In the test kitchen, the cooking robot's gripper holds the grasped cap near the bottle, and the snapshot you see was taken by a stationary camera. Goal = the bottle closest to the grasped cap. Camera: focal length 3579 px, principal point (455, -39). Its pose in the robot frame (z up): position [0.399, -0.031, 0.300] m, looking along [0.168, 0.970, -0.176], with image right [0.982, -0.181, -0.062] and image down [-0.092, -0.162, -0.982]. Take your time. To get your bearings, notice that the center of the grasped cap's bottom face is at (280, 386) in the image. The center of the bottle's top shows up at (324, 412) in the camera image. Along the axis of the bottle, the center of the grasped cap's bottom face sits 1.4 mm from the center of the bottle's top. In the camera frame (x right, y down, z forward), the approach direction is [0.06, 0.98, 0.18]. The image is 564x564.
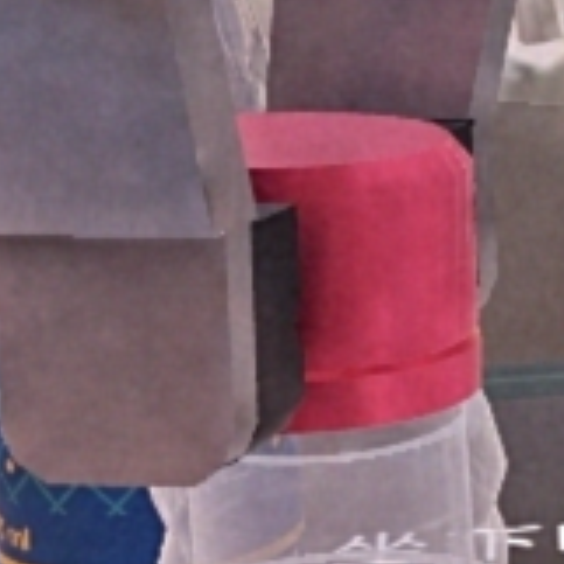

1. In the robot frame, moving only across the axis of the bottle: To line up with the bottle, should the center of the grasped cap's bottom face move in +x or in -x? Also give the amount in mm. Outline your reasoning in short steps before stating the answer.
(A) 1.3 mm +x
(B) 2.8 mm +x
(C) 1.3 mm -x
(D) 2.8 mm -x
Move right ≈ 3.2 mm, along [0.99, -0.12, 0.00]
Move away from the camera ≈ -3.1 mm, along [0.12, 0.99, 0.00]
x: 3.2 × 0.99 + -3.1 × 0.12 = 2.8 mm
=> B
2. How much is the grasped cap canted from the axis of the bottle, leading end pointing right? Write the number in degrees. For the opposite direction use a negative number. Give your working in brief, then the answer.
Leading end at (280, 386)
10 mm back along its center line: (277, 258)
If it were straight, that would be at (271, 260)
The difference has a component of 6.2 px right
At about 13.04 px/mm, that's 6.2 / 13.04 = 0.5 mm
Its top leans asin(0.5 / 10) = 3° that way, so its leading end points left
=> -3
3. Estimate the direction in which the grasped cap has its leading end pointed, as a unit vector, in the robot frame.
[-0.05, -0.06, -1.00]
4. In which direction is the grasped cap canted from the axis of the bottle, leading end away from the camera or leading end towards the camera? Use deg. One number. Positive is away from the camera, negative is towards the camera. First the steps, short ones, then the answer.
If it were straight, the grasped cap would be seen about 73° from end-on
It's seen about 77° from end-on
Its top leans 77 - 73 = 4° away from the camera, so its leading end points towards the camera
=> -4
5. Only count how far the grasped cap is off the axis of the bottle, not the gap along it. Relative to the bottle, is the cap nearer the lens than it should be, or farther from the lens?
Farther
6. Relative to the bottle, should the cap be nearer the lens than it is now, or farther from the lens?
Nearer
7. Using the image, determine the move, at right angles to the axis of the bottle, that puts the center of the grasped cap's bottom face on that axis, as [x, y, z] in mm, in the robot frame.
[2.8, -3.4, 0.0]
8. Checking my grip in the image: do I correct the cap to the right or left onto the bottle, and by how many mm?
Right, 3.2 mm
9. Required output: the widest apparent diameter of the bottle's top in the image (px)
329 px
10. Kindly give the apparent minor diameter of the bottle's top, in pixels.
98 px
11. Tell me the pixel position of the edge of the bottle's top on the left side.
(156, 425)
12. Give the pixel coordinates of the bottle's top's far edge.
(319, 364)
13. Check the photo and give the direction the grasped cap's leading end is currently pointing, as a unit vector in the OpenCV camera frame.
[0.02, 0.99, 0.11]
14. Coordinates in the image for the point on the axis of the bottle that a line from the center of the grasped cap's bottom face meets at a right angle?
(322, 394)
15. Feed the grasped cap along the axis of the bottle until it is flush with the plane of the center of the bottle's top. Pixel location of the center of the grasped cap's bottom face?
(281, 403)
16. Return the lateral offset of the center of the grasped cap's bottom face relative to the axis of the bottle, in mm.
4.4 mm
